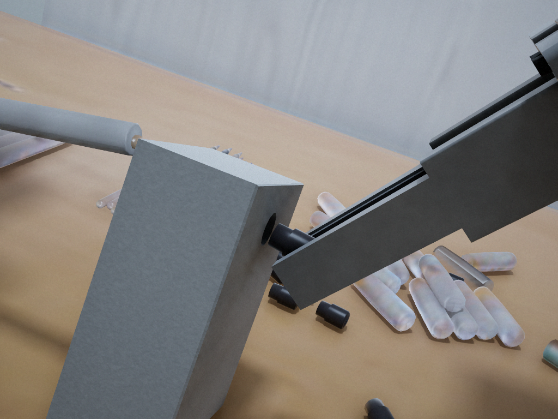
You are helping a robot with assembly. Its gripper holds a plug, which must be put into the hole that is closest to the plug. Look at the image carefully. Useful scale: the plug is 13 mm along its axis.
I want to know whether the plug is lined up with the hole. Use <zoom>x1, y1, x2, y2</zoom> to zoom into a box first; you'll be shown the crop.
<zoom>220, 180, 320, 280</zoom>
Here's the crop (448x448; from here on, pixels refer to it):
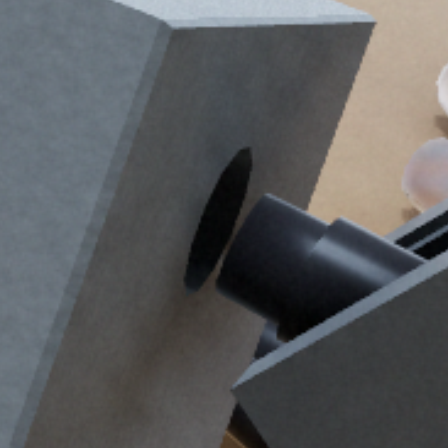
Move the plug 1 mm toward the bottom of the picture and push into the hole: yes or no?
No. That move goes the wrong way. Tilt the plug's back end 5 degrees toward the top of the picture and 3 degrees nearer to the camera, pivoting on its leading end. Move the plug 1 mm toward the top of the picture. Then guide it straight in.
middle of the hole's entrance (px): (218, 220)
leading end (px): (242, 242)
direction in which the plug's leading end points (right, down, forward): [-0.88, -0.45, 0.16]
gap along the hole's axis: 2 mm
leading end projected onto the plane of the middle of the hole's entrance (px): (213, 230)
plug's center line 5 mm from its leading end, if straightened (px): (319, 273)
